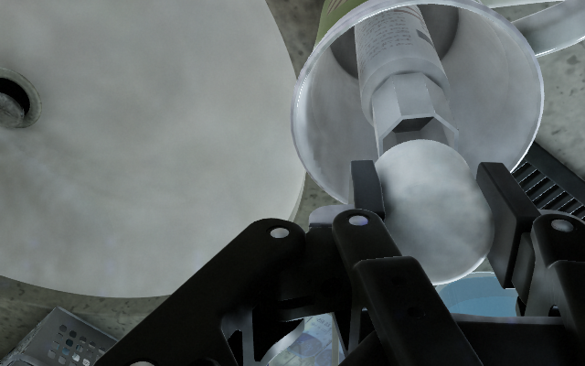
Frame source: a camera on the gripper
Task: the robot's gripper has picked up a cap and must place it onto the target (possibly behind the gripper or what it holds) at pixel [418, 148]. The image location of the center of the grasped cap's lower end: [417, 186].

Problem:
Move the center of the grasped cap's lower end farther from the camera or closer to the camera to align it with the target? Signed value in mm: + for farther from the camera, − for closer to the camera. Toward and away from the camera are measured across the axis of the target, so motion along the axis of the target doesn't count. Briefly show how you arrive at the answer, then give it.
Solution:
Leading end at [417, 186], target at [418, 148]
Gap along the axis ≈ 14.2 mm
Pushed straight on, it lands at [412, 162]
Its miss has a component of 12.5 px farther from the camera
Scale that way ≈ 2.38 px/mm
Offset = 12.5 / 2.38 = 5.3 mm
=> -5.3
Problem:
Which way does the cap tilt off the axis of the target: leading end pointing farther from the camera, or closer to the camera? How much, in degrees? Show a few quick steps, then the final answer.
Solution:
Leading end at [417, 186]
30 mm back along its center line: [433, 229]
If it were straight, that would be at [432, 248]
The difference has a component of 16.2 px closer to the camera
At about 2.62 px/mm, that's 16.2 / 2.62 = 6.2 mm
Its back end leans asin(6.2 / 30) = 12° that way, so its leading end points farther from the camera
=> Farther, 12 deg
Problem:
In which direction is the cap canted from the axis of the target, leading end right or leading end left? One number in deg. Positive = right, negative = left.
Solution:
-3
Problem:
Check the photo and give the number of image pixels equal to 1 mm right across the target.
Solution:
3.0
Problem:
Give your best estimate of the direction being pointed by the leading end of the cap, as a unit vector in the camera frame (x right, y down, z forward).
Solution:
[0.07, -0.40, 0.91]
